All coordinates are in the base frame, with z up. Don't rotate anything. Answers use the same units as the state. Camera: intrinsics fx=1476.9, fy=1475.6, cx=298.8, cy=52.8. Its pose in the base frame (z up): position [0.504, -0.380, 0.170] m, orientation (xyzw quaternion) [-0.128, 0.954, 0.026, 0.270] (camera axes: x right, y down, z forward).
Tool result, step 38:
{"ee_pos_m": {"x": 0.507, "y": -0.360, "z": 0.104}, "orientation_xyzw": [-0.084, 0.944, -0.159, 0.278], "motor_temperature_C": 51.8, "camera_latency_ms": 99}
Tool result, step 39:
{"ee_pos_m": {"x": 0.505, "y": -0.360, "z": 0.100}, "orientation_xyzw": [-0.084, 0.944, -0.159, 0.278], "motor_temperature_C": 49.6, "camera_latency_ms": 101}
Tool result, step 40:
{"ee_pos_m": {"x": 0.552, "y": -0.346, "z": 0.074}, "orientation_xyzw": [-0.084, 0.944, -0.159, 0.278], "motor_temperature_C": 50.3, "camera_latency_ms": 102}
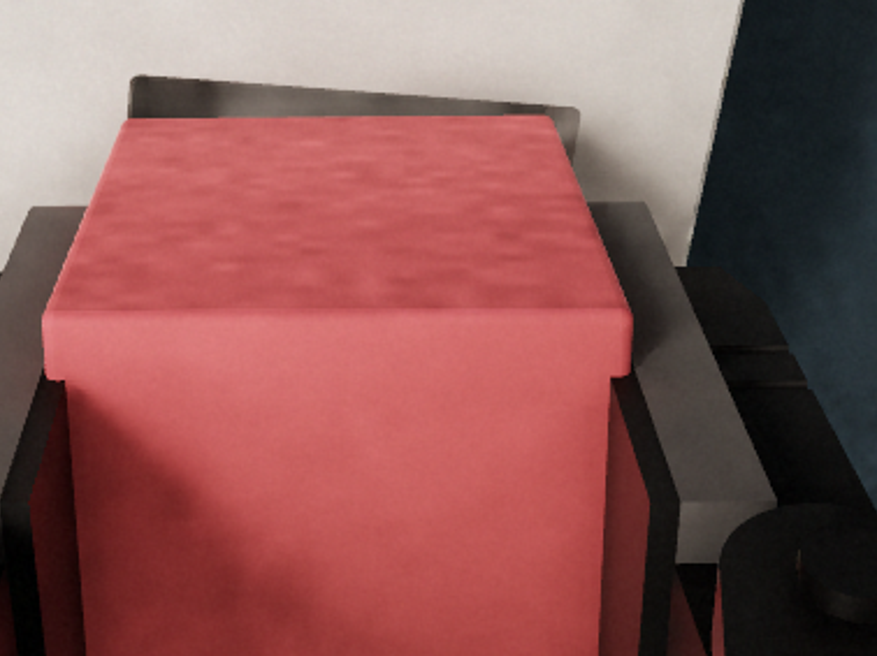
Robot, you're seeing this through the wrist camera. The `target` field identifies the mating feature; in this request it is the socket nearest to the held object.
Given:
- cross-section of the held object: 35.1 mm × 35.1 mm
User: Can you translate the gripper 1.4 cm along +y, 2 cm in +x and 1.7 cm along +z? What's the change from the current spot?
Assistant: {"x": 0.020, "y": 0.014, "z": 0.017}
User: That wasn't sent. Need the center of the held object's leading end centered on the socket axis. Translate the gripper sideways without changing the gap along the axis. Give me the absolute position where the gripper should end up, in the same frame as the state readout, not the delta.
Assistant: {"x": 0.552, "y": -0.346, "z": 0.074}
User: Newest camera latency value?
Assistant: 102 ms
